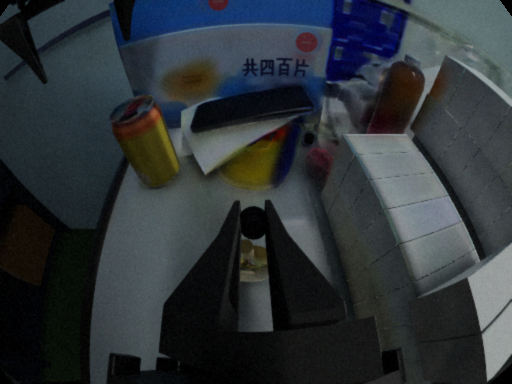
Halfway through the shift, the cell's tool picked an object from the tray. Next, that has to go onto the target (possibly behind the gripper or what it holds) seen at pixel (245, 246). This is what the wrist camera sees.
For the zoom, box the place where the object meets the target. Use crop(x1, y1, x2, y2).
crop(200, 190, 300, 290)
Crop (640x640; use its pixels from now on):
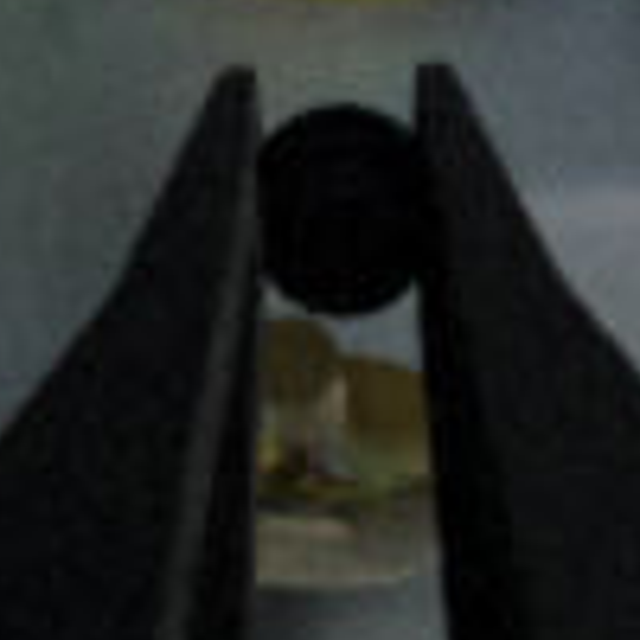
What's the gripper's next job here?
Swing the object's top 12 degrees toward the camera, pivoting on its lower end. Shift the object 6.8 mm left and 2.5 mm away from the camera. Then guide it straight on.
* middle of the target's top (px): (289, 360)
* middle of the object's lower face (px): (343, 257)
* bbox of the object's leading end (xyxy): [263, 196, 424, 322]
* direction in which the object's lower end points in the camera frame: [0.01, 0.75, 0.66]
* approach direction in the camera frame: [0.02, 0.59, 0.80]
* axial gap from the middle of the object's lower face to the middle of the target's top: 30.3 mm
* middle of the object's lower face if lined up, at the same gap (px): (269, 241)
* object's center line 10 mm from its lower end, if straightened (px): (340, 207)
